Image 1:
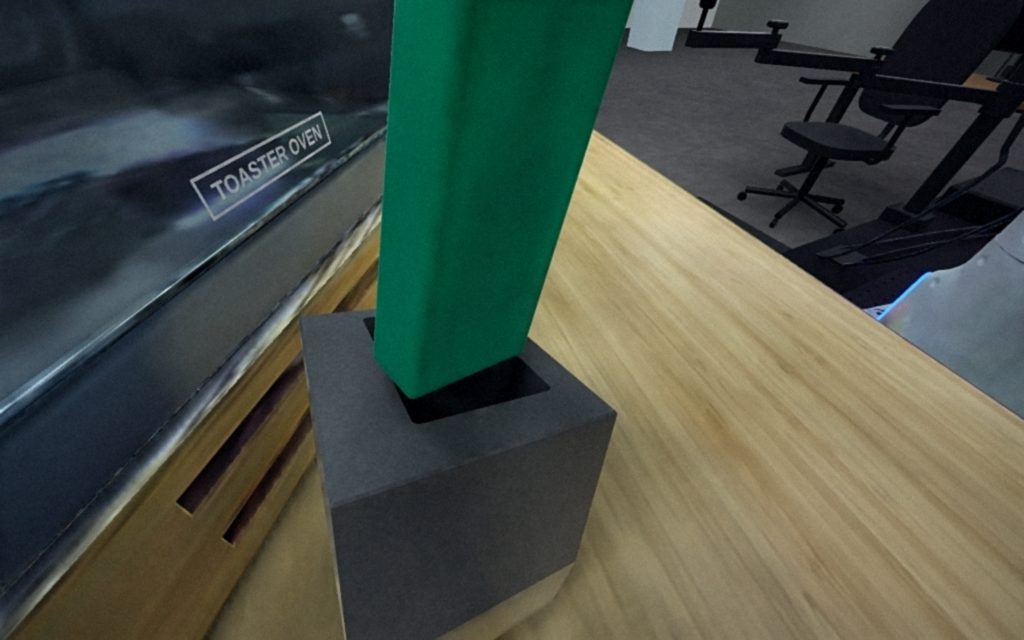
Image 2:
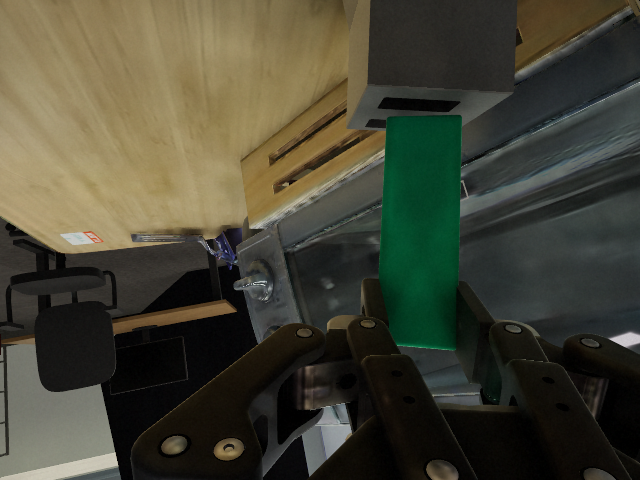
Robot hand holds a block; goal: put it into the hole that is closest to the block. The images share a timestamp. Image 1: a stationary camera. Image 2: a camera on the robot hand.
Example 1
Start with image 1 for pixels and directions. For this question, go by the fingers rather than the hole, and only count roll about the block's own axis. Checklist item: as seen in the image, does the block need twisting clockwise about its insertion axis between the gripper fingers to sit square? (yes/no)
Yes
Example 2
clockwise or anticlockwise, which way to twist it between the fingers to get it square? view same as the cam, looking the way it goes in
clockwise
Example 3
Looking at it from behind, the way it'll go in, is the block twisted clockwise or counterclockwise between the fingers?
counterclockwise
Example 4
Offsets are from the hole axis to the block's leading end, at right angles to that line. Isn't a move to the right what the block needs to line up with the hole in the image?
Yes
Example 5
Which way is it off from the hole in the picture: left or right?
Left
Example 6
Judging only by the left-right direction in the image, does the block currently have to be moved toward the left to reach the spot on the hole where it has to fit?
No
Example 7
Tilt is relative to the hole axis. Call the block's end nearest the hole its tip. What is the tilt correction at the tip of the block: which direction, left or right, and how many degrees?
Right, 7°
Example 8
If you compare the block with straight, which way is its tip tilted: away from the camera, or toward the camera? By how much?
Away from the camera, 7 degrees
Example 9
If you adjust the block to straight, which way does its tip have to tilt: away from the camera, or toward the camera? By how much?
Toward the camera, 7 degrees
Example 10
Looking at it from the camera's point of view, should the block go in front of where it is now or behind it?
front
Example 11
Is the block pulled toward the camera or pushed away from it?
pushed
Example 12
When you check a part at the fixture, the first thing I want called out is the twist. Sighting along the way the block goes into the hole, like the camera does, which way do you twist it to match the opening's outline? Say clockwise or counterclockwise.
clockwise
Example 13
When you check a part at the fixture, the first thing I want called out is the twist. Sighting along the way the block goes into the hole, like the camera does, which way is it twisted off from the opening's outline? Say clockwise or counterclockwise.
counterclockwise
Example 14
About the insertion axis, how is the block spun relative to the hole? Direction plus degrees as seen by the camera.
CCW 16°
